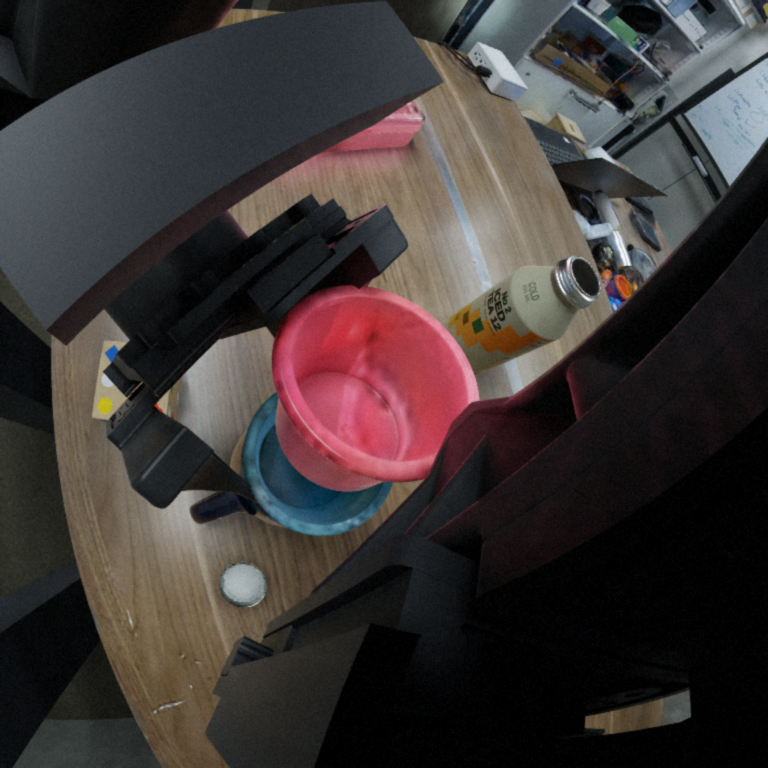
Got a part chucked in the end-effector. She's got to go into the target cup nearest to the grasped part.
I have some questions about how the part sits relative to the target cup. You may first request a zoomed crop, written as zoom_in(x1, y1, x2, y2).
zoom_in(150, 270, 500, 620)
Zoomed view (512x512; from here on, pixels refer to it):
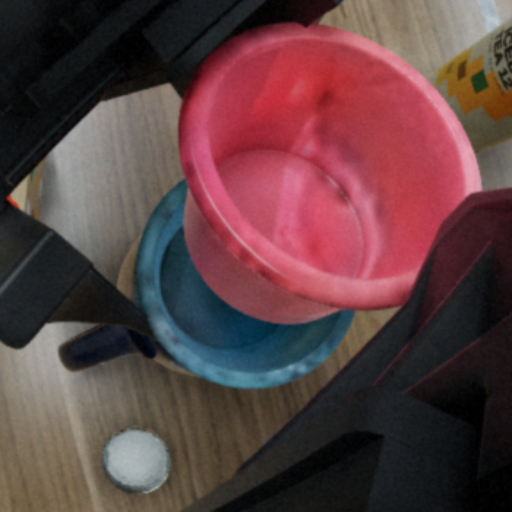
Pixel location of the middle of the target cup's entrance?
(254, 272)
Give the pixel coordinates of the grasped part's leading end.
(277, 232)
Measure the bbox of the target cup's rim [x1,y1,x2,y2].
[155, 175, 345, 372]
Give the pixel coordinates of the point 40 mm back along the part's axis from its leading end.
(336, 158)
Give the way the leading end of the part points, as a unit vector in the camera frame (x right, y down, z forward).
[-0.41, 0.49, 0.77]
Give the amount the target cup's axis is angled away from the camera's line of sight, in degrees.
14°
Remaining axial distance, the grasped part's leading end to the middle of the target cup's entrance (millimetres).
Unclear when looking along the axis: probably 15 to 34 mm. A side view would help.
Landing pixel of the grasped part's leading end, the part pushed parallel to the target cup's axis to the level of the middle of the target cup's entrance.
(251, 243)
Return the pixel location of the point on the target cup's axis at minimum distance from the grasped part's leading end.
(281, 266)
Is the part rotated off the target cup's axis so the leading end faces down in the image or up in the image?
Down
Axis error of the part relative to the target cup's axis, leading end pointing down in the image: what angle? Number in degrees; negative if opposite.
17
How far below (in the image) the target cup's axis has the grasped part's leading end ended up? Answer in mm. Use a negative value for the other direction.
-9.4
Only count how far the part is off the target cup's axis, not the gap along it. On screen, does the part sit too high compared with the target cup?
Yes
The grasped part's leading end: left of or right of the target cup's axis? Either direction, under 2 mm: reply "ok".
ok
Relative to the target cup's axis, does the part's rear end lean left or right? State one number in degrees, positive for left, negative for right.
-3
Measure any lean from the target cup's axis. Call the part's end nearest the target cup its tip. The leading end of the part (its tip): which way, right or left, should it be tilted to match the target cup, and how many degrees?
Right, 3°
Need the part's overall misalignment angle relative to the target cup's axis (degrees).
17°
